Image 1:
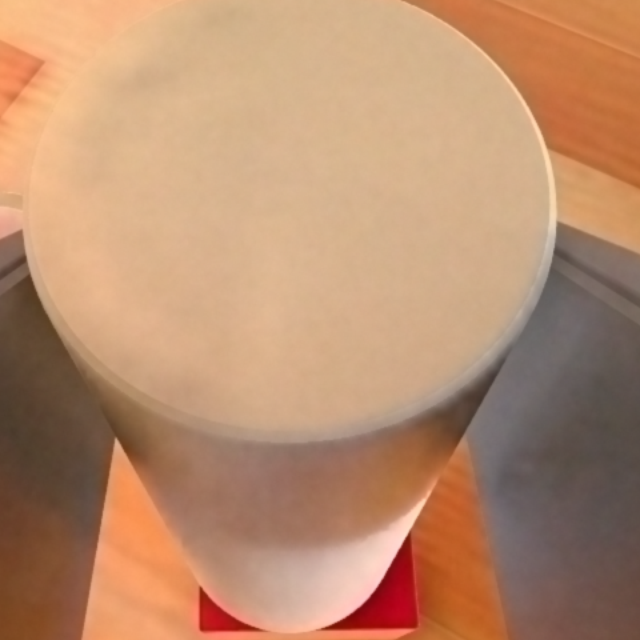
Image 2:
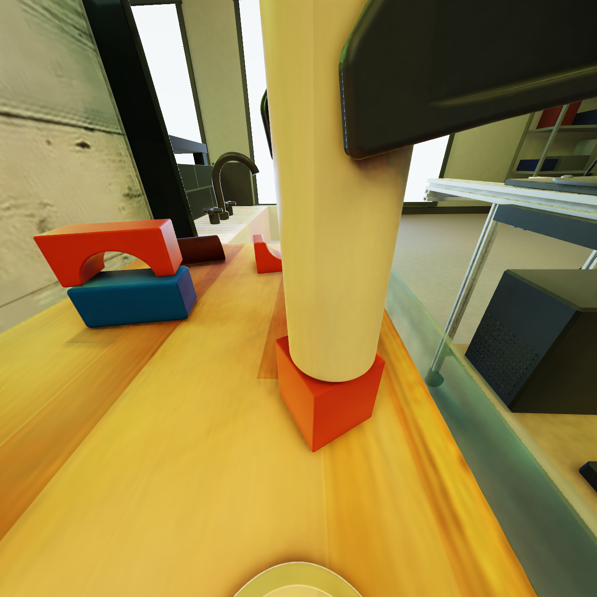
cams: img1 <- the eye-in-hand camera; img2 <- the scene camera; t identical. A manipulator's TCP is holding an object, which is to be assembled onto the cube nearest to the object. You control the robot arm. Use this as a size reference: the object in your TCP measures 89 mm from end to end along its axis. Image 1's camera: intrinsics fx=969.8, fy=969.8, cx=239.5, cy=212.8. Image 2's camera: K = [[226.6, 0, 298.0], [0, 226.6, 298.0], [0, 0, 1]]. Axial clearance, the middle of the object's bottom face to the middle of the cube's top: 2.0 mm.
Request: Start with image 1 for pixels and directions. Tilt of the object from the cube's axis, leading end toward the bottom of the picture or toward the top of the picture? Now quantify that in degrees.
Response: 2 degrees down
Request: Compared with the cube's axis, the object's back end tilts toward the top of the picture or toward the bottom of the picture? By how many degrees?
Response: 2 degrees up
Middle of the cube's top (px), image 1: [304, 518]
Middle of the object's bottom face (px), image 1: [287, 517]
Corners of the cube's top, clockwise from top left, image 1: [199, 418], [402, 413], [421, 630], [197, 633]
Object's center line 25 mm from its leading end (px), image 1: [287, 471]
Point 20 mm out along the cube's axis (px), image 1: [307, 489]
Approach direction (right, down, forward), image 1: [0.04, 0.45, 0.89]
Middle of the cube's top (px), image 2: [327, 348]
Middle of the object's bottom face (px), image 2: [331, 348]
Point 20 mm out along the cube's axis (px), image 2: [329, 300]
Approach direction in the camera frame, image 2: [0.02, 0.86, 0.50]
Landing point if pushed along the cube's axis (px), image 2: [331, 352]
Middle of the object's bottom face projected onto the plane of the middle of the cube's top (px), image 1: [287, 519]
